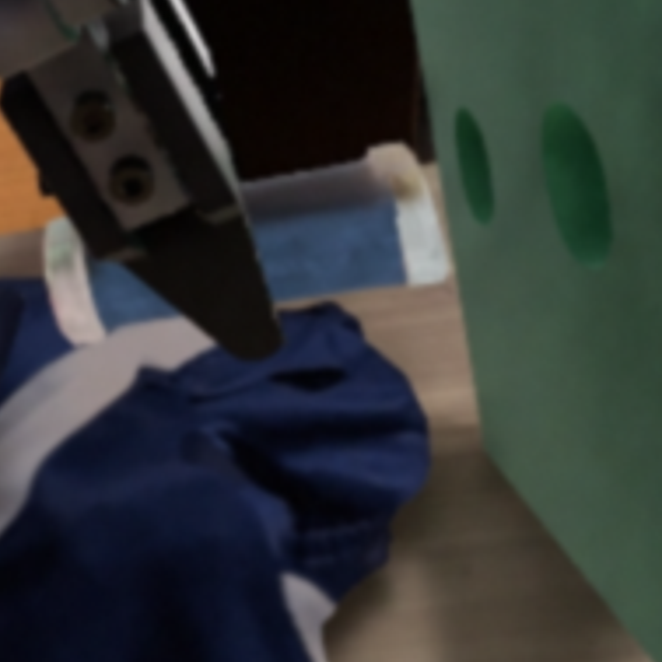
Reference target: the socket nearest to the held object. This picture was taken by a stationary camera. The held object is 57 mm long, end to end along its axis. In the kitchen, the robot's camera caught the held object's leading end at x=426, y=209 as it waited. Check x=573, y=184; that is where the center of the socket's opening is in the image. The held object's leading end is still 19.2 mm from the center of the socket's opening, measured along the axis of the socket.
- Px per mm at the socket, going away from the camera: 2.6
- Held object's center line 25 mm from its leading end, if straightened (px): x=252, y=225
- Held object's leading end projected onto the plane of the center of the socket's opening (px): x=570, y=195
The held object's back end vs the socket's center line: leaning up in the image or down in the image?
Down
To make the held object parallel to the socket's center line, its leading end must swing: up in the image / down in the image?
Down
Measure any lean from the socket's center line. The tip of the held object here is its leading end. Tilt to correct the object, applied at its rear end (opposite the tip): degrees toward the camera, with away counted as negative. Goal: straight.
4°
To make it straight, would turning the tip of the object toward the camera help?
No
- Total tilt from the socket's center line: 7°
